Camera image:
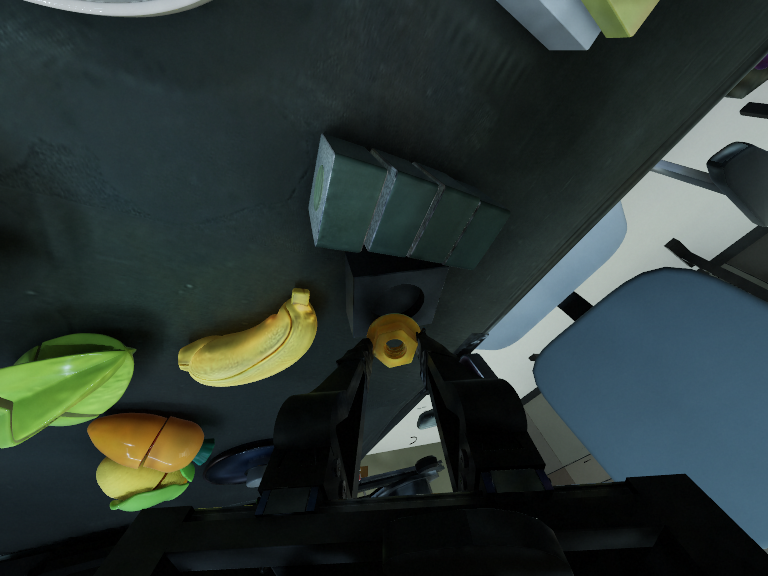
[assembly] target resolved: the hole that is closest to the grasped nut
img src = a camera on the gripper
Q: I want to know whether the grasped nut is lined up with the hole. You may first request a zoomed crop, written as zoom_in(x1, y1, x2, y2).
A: zoom_in(320, 250, 440, 370)
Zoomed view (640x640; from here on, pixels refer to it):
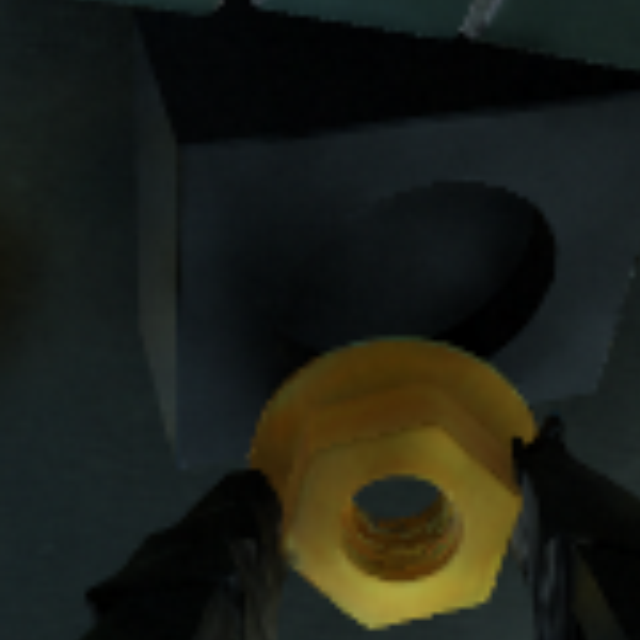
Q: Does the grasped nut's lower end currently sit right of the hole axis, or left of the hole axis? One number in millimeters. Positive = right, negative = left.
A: -10.5
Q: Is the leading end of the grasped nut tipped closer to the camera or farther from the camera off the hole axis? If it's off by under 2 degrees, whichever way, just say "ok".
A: farther
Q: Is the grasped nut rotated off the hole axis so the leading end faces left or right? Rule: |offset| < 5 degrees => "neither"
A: right
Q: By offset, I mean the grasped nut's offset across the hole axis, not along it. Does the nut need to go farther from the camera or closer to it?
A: Closer to the camera, by 9.3 mm.
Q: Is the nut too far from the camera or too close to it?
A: Too far from the camera, by 9.3 mm.
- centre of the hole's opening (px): (417, 296)
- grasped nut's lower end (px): (395, 468)
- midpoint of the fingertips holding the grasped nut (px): (392, 491)
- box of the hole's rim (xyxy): [273, 182, 556, 397]
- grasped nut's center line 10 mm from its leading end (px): (399, 516)
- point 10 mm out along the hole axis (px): (446, 357)
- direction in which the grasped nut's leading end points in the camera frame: [-0.01, -0.35, 0.94]
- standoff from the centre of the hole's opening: 15.0 mm
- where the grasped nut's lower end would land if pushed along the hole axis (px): (357, 374)
